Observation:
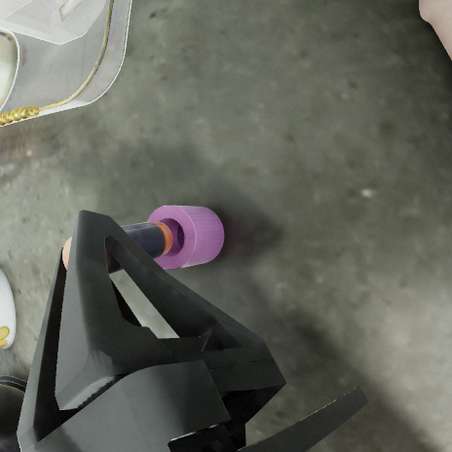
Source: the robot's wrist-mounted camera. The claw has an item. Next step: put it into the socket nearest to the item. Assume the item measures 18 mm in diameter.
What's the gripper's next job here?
Tilt the item's tail end 5° toward the top of the picture and 5° further from the camera, pivoting on its leading end. Then slide it straight in.
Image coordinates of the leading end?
[158, 238]
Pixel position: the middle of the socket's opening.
[168, 237]
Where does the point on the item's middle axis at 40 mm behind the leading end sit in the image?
[107, 251]
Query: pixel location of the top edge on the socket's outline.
[166, 218]
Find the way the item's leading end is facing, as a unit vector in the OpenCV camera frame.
[0.44, -0.16, 0.88]
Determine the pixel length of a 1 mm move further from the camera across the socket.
1.6
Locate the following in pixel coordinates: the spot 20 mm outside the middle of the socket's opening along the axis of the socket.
[143, 239]
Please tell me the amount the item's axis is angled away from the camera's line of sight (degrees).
32°
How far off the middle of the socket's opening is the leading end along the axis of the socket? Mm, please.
7.7 mm
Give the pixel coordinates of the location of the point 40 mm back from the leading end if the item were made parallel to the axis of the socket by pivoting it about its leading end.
[99, 243]
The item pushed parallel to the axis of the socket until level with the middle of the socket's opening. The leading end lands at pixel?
[167, 237]
